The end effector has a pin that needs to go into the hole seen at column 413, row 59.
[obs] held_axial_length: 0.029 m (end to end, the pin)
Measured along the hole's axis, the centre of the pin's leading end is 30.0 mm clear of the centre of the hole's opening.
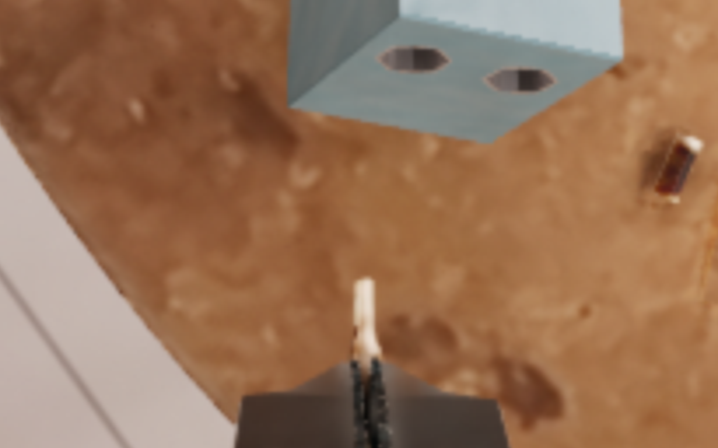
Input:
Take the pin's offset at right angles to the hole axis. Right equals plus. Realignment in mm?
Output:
6.0 mm
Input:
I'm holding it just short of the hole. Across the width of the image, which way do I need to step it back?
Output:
To the right.
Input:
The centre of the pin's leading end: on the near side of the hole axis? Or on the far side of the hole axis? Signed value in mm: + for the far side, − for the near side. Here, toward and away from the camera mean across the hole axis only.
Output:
+2.0
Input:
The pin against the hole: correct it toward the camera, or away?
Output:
toward the camera
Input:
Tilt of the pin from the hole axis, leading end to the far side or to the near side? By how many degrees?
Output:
2° to the near side
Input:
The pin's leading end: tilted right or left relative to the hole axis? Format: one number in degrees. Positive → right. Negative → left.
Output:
-1
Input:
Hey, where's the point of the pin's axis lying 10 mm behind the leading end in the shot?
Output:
[364, 359]
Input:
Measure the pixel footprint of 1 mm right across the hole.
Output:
7.5
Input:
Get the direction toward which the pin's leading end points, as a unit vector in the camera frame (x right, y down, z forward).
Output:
[0.03, -0.91, 0.42]
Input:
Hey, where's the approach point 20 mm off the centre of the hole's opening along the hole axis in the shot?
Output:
[412, 202]
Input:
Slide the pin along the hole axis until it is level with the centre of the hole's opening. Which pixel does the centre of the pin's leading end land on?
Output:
[368, 64]
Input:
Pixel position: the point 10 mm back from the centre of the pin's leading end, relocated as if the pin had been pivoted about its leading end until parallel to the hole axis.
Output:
[363, 359]
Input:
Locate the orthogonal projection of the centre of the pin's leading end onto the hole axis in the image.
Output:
[412, 278]
